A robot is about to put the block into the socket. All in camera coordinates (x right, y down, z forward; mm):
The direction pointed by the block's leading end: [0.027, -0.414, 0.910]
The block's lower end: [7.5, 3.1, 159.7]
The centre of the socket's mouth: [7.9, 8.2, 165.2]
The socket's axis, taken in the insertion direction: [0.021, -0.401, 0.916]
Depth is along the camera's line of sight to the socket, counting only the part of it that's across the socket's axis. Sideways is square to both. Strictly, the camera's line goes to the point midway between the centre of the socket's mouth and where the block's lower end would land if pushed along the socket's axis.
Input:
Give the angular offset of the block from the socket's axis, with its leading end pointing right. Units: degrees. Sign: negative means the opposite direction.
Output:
0
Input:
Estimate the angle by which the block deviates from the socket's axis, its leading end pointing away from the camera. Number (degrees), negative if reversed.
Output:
-1
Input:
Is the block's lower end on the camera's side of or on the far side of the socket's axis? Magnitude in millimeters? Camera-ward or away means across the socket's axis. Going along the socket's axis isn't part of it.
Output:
camera's side, 6.9 mm
